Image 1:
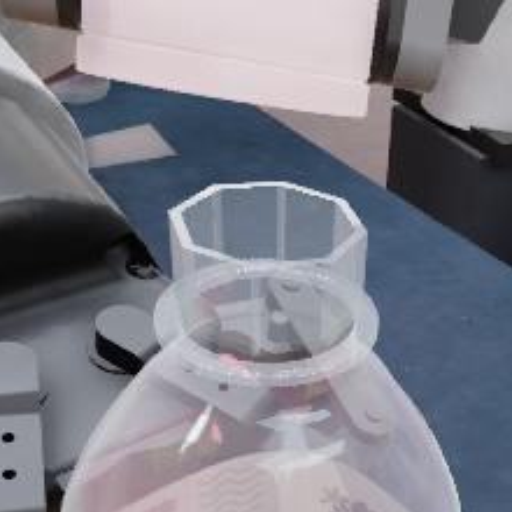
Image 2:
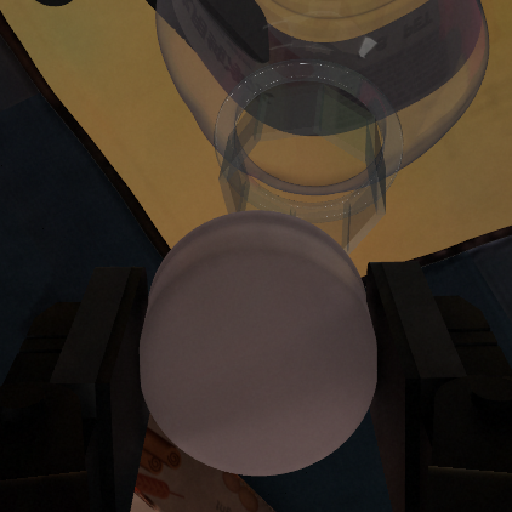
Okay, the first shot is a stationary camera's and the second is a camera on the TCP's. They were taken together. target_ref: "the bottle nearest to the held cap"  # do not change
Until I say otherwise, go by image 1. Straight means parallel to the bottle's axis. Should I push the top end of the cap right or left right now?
Left
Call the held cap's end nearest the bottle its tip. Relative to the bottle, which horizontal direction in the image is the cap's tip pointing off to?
Left
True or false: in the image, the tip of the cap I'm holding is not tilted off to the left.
False
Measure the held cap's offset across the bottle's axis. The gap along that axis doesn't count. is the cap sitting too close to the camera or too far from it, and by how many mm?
too close to the camera, 7 mm
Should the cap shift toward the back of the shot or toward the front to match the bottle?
Toward the back
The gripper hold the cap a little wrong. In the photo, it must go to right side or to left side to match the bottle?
Right side
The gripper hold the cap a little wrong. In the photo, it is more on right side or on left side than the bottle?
Left side
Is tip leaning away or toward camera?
toward
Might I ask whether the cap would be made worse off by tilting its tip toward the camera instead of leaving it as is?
Yes
